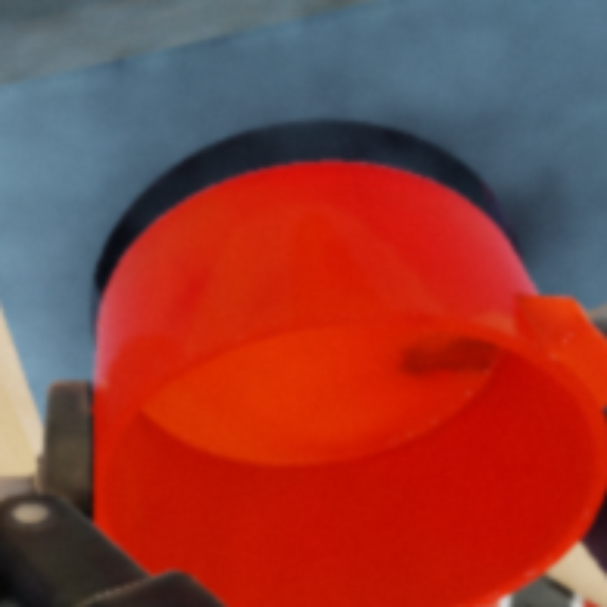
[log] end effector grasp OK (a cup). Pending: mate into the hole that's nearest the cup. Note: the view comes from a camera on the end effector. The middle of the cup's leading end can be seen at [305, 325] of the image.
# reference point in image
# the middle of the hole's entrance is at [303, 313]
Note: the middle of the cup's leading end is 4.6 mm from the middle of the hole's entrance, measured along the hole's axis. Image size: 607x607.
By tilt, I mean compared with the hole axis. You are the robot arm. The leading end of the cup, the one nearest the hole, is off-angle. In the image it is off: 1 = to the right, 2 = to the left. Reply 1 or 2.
1
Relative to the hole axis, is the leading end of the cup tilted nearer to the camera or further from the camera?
Nearer
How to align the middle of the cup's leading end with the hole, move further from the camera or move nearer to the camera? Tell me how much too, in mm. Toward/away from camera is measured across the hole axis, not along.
Further, 1 mm
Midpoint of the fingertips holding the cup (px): [315, 420]
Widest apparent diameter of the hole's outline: 437 px
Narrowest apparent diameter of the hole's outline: 348 px
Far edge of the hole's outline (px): [346, 466]
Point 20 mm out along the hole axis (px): [324, 388]
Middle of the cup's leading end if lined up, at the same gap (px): [308, 329]
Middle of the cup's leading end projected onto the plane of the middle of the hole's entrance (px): [300, 309]
